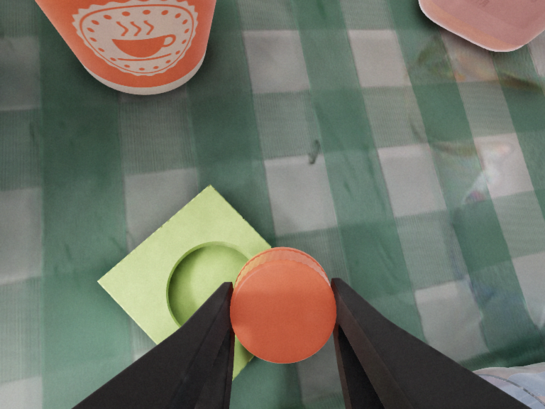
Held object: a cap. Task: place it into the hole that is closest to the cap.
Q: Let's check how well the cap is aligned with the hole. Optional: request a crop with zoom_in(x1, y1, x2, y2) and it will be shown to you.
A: zoom_in(120, 69, 460, 409)
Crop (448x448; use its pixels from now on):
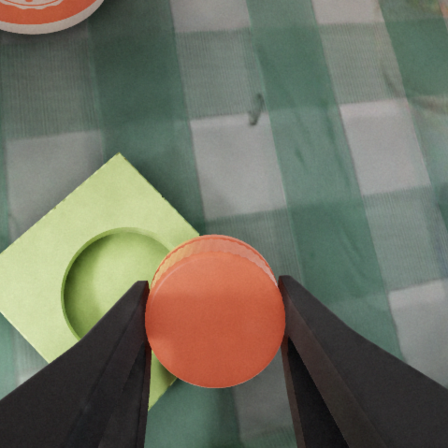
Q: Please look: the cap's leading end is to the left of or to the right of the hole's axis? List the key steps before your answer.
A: Leading end at (213, 297), hole at (127, 291)
Gap along the axis ≈ 8.8 mm
Pushed straight in, it lands at (206, 297)
Its miss has a component of 78.9 px to the right
Scale that way ≈ 3.64 px/mm
Offset = 78.9 / 3.64 = 21.7 mm
=> Right
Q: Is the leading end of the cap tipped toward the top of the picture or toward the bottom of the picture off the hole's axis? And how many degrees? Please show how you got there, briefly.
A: Leading end at (213, 297)
10 mm back along its center line: (214, 311)
If it were straight, that would be at (223, 297)
The difference has a component of 14.5 px toward the bottom of the picture
At about 4.35 px/mm, that's 14.5 / 4.35 = 3.3 mm
Its tail end leans asin(3.3 / 10) = 19° that way, so its leading end points toward the top of the picture
=> 19° up
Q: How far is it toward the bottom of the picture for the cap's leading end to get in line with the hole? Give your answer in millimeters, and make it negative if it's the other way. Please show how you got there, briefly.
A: Leading end at (213, 297), hole at (127, 291)
Gap along the axis ≈ 8.8 mm
Pushed straight in, it lands at (206, 297)
Its miss has a component of 6.4 px toward the bottom of the picture
Scale that way ≈ 3.78 px/mm
Offset = 6.4 / 3.78 = 1.7 mm
=> -1.7
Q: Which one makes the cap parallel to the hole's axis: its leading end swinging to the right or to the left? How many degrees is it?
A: 12° left
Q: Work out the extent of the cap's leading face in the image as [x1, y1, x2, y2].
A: [150, 234, 277, 358]
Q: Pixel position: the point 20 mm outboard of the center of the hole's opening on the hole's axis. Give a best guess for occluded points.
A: (132, 289)
